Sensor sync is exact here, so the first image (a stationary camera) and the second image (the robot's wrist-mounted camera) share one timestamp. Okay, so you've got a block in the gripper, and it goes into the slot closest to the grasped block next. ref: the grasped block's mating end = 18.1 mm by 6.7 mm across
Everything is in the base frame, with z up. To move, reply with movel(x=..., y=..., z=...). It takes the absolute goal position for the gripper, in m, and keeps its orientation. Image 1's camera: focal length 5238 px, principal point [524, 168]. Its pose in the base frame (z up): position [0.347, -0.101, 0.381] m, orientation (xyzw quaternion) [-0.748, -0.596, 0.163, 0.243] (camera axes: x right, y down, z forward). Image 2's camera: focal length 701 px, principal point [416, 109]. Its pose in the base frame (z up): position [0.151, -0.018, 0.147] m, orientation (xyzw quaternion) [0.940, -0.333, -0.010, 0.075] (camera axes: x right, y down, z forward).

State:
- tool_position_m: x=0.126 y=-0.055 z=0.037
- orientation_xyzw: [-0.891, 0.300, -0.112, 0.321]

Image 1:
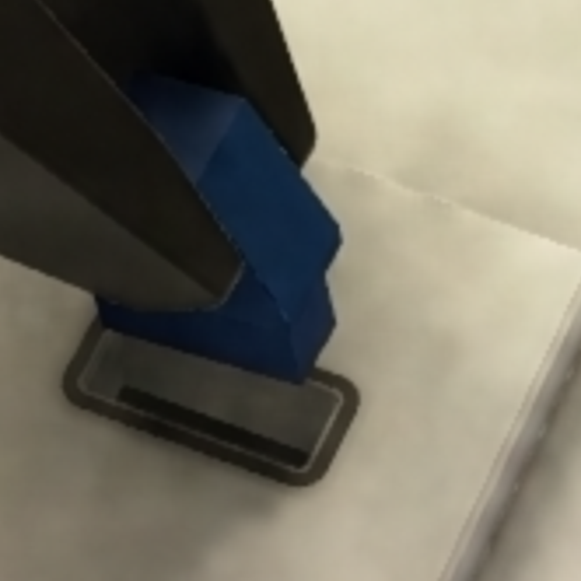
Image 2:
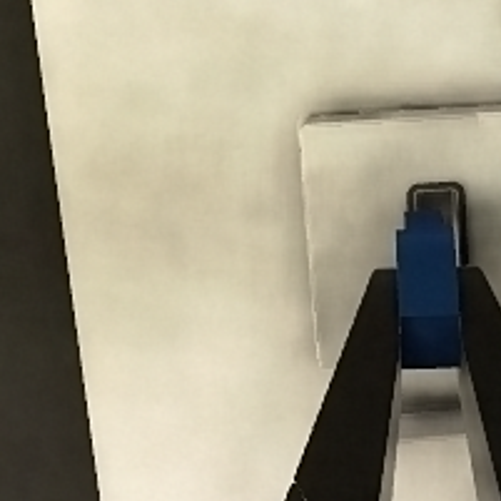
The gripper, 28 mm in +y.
movel(x=0.126, y=-0.027, z=0.037)
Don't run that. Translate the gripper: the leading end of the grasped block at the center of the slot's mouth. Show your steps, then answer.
Now at x=0.126 y=-0.055 z=0.037
Move by x=0.003 y=-0.001 z=-0.005
x: 0.126 + 0.003 = 0.129
y: -0.055 - 0.001 = -0.056
z: 0.037 - 0.005 = 0.032
=> movel(x=0.129, y=-0.056, z=0.032)
